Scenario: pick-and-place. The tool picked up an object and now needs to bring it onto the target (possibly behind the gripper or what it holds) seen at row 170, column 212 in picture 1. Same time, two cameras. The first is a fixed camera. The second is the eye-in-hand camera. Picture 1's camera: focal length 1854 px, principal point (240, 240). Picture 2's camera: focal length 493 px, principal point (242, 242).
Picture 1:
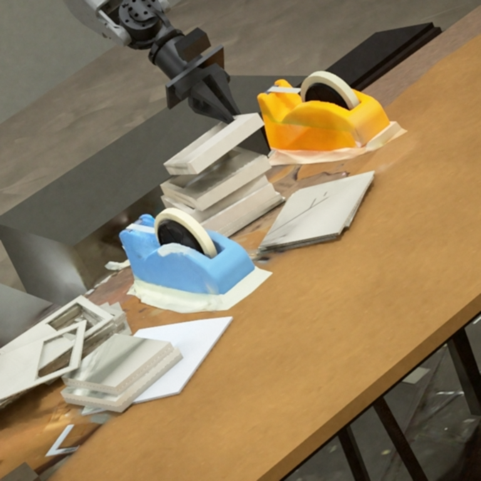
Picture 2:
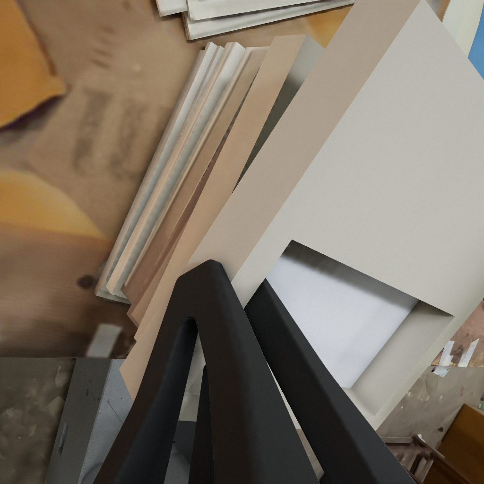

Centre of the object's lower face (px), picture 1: (216, 149)
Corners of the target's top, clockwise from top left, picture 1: (159, 185), (227, 143), (266, 155), (196, 199)
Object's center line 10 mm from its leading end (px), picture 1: (213, 144)
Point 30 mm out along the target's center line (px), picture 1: (203, 152)
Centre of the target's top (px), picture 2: (339, 255)
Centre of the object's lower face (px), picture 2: (352, 256)
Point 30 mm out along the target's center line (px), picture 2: (396, 281)
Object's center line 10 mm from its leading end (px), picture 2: (371, 272)
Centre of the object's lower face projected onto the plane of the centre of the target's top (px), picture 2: (310, 237)
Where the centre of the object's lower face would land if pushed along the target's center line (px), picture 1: (223, 164)
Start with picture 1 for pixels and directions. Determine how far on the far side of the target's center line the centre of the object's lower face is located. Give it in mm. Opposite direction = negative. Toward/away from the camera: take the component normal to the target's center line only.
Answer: 4.9
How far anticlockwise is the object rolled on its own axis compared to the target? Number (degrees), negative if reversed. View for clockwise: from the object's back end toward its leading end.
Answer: -0.8
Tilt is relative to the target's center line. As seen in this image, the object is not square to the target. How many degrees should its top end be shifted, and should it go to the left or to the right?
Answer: 8.7 degrees, to the right
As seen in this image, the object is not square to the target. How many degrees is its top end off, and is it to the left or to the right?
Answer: 8.7 degrees, to the left
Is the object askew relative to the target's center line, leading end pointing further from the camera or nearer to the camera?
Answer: Nearer
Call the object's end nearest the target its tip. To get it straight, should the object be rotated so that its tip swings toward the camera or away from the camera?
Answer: Away from the camera
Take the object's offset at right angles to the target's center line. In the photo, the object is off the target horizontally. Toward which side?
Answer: The right side
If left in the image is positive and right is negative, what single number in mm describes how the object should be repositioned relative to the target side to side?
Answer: +17.7 mm
